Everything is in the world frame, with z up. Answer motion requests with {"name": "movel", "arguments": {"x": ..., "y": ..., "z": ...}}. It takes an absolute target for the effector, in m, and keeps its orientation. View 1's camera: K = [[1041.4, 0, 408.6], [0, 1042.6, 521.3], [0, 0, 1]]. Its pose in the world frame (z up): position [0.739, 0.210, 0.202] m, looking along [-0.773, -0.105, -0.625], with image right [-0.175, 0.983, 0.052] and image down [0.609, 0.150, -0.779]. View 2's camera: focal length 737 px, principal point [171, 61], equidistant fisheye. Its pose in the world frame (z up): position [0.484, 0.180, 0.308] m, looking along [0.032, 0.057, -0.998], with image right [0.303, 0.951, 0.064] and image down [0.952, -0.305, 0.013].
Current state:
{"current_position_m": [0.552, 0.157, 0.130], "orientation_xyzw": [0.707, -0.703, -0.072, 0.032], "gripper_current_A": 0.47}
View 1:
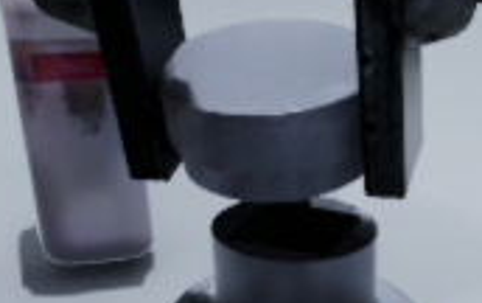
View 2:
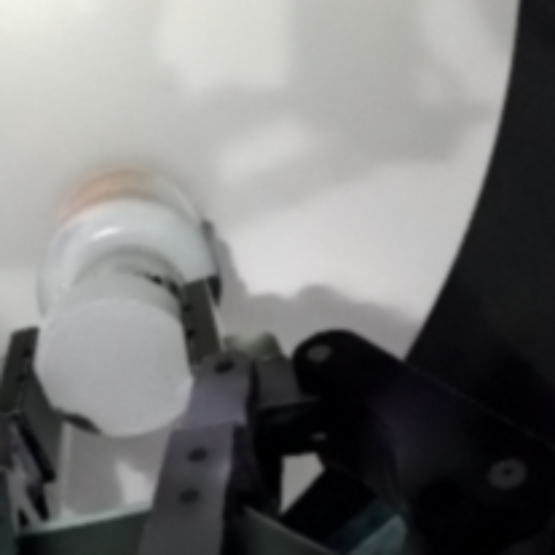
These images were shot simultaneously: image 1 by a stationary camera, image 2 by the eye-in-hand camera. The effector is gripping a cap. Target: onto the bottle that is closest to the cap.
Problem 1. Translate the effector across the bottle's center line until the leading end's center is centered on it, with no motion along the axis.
{"name": "movel", "arguments": {"x": 0.553, "y": 0.160, "z": 0.130}}
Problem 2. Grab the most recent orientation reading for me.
[0.707, -0.703, -0.072, 0.032]
